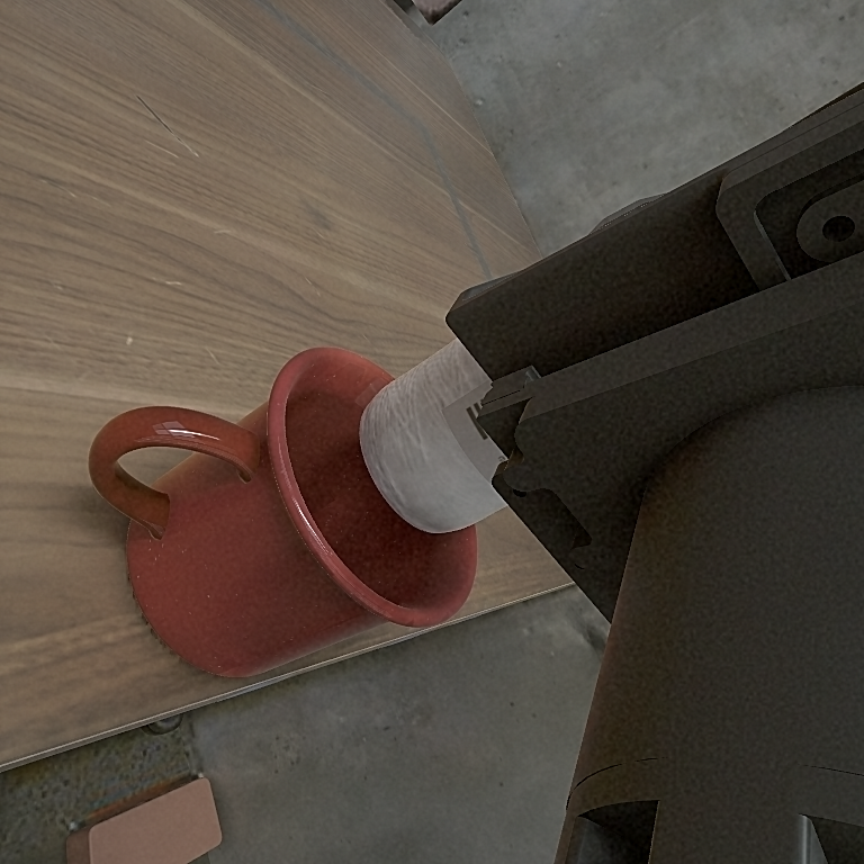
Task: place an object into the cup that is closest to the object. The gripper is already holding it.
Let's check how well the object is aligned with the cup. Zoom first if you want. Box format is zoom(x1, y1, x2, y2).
zoom(120, 250, 620, 750)
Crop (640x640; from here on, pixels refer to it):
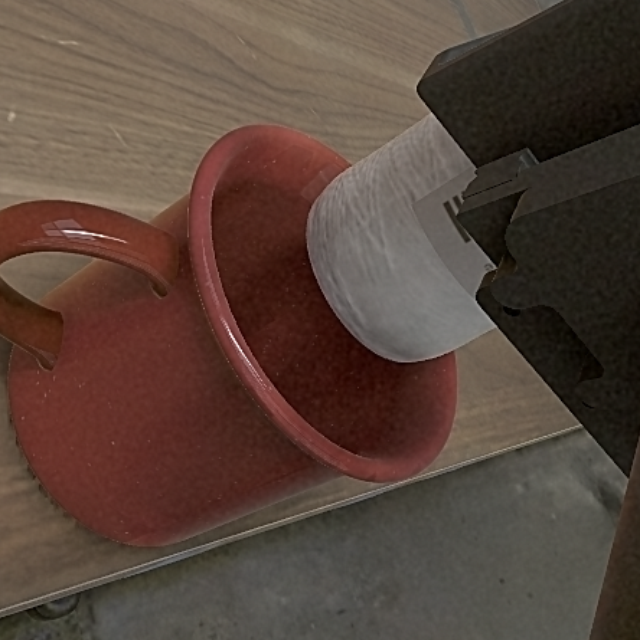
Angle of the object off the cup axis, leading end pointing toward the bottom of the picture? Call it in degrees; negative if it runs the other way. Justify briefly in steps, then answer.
Leading end at [358, 283]
20 mm back along its center line: [424, 244]
If it were straight, that would be at [423, 247]
The difference has a component of 2.1 px toward the top of the picture
At about 4.27 px/mm, that's 2.1 / 4.27 = 0.5 mm
Its tail end leans asin(0.5 / 20) = 1° that way, so its leading end points toward the bottom of the picture
=> 1
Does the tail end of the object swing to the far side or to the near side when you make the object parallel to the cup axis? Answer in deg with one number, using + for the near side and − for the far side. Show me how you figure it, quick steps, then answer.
Leading end at [358, 283]
20 mm back along its center line: [424, 244]
If it were straight, that would be at [423, 247]
The difference has a component of 2.6 px to the far side
At about 1.86 px/mm, that's 2.6 / 1.86 = 1.4 mm
Its tail end leans asin(1.4 / 20) = 4° that way, so its leading end points to the near side
=> 4
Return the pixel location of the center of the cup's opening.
[346, 289]
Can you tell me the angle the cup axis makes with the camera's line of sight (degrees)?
59
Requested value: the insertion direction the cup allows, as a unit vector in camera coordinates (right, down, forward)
[-0.78, 0.44, 0.45]
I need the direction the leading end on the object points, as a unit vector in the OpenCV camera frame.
[-0.79, 0.48, 0.39]
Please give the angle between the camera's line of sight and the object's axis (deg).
63
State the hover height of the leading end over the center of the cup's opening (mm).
3.4
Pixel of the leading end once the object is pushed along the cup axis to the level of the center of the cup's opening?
[348, 289]
